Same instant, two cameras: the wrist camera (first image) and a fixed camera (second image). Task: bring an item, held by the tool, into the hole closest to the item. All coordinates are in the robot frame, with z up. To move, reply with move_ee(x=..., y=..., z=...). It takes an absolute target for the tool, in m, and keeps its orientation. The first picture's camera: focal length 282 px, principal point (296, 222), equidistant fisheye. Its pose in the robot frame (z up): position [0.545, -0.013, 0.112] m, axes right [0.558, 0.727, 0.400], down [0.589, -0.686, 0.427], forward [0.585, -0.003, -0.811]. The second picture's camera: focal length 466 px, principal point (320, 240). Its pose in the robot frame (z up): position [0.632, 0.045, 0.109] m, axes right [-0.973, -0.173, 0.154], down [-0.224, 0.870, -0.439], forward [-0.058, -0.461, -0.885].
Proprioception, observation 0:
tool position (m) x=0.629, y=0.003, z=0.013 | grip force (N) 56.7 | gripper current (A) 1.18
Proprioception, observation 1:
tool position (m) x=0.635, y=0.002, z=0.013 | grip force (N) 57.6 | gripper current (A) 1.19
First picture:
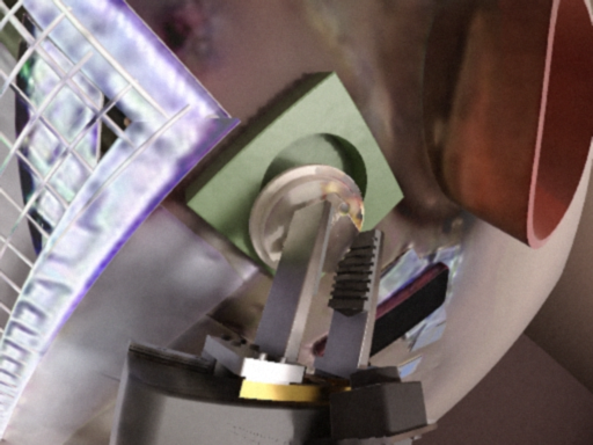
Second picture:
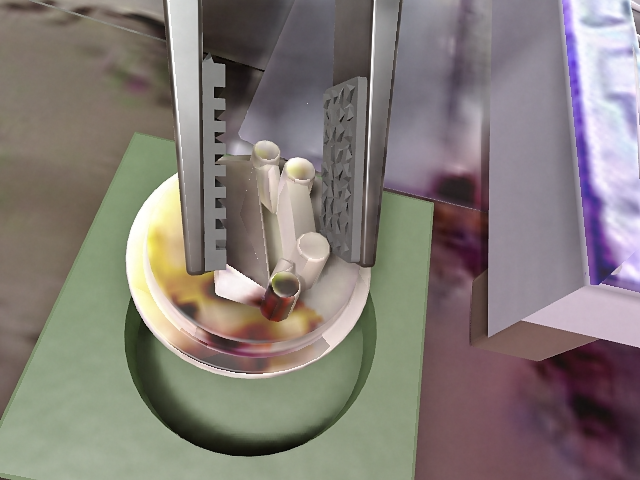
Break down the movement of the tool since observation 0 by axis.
x=0.006, y=-0.001, z=0.000

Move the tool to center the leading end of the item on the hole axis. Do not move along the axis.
move_ee(x=0.631, y=0.017, z=0.013)

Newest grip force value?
57.6 N
